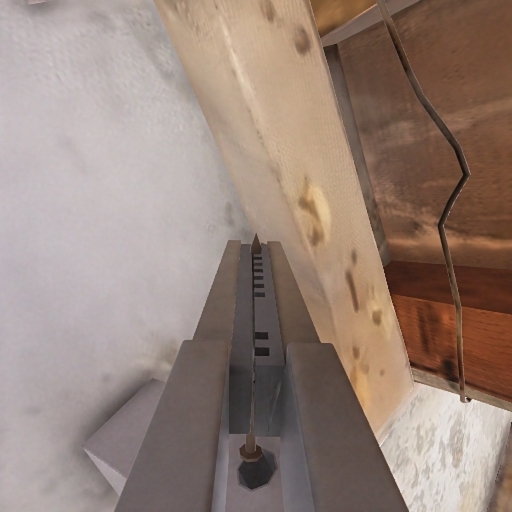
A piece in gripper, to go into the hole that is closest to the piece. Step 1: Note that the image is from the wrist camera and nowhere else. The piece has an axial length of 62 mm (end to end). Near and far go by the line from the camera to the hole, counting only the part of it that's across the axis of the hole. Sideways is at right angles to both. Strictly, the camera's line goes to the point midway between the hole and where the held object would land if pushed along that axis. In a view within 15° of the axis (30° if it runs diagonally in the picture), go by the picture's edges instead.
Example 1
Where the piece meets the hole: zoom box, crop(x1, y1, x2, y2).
crop(170, 350, 330, 510)
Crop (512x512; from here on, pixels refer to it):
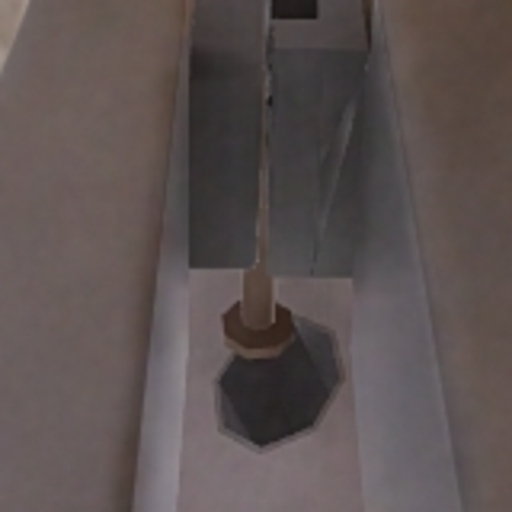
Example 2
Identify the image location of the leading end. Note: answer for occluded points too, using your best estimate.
(257, 331)
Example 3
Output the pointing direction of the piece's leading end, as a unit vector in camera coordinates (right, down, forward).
[-0.03, 0.99, 0.17]
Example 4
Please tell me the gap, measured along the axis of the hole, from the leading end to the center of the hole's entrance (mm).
6.1 mm
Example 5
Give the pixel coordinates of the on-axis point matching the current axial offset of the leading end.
(253, 333)
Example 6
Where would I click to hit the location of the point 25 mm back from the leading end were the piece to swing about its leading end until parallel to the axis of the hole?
(146, 118)
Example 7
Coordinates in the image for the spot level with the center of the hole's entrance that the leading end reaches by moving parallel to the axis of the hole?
(282, 378)
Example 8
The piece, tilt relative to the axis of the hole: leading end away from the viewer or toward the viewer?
toward
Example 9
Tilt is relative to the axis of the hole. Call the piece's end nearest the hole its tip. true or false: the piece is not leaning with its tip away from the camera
true
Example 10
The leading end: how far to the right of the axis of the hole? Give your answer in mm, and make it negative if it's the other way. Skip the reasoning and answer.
0.4
